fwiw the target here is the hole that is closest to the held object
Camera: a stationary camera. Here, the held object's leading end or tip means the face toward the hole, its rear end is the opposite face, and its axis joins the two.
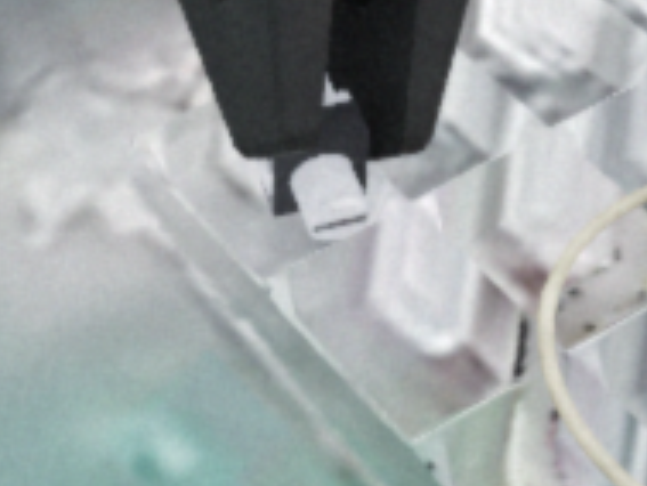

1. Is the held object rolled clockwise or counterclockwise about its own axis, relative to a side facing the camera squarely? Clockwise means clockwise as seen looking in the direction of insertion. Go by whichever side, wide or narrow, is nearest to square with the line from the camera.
Counterclockwise
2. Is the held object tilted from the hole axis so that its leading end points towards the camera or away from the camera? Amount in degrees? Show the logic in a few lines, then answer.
Leading end at (312,189)
10 mm back along its center line: (315,124)
If it were straight, that would be at (320,116)
The difference has a component of 7.2 px towards the camera
At about 7.01 px/mm, that's 7.2 / 7.01 = 1.0 mm
Its rear end leans asin(1.0 / 10) = 6° that way, so its leading end points away from the camera
Answer: Away, 6°
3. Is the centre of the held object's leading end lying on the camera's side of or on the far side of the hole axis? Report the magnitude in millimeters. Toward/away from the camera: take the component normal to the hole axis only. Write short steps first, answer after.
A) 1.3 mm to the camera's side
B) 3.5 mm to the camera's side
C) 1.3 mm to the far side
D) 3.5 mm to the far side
Leading end at (312,189), hole at (268,173)
Gap along the axis ≈ 1.6 mm
Pushed straight in, it lands at (311,200)
Its miss has a component of 24.2 px towards the camera
Scale that way ≈ 6.86 px/mm
Offset = 24.2 / 6.86 = 3.5 mm
Answer: B
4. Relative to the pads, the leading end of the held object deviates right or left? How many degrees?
Right, 14°
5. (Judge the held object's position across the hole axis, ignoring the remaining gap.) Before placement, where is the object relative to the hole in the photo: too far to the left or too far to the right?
It's too far to the right.
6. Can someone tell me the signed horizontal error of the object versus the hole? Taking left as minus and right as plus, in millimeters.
+4.6 mm
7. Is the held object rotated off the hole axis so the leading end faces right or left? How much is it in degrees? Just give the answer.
Right, 3°
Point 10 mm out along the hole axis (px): (274,100)
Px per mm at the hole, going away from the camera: 6.8
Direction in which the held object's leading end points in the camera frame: [0.08, 0.57, 0.82]
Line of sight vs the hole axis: 46°
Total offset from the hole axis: 5.8 mm
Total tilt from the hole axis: 6°
